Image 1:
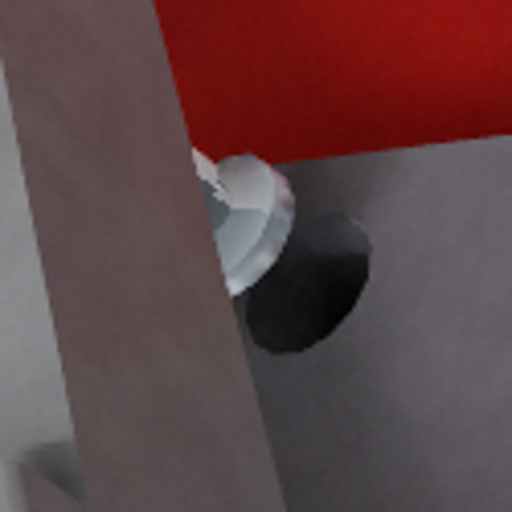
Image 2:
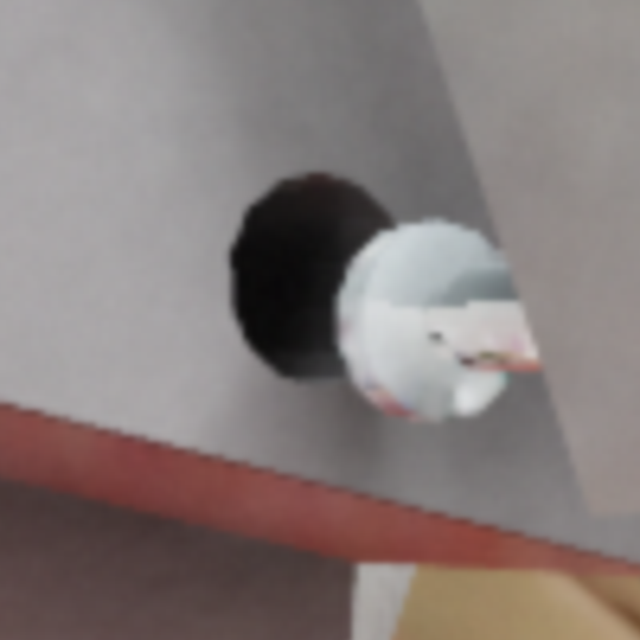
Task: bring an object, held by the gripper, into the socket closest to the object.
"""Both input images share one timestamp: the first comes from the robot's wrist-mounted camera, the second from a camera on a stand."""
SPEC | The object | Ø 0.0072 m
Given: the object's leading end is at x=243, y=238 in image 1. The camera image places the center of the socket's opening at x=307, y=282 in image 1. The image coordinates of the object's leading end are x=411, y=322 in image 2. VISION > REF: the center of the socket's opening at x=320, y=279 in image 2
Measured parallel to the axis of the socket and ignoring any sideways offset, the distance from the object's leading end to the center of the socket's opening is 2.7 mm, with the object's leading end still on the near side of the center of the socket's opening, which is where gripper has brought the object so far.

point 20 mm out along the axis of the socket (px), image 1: x=51, y=63
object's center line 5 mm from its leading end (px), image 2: x=493, y=318
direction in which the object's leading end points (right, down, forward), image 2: [-0.67, 0.03, 0.74]
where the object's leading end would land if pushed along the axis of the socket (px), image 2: x=369, y=324
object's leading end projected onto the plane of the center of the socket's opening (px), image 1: x=277, y=266
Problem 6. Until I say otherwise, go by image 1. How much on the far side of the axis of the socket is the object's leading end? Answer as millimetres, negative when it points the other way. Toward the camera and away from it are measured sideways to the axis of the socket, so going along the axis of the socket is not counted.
2.7
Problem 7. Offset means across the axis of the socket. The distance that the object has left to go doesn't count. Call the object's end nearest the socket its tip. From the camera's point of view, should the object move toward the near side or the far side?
Toward the near side.
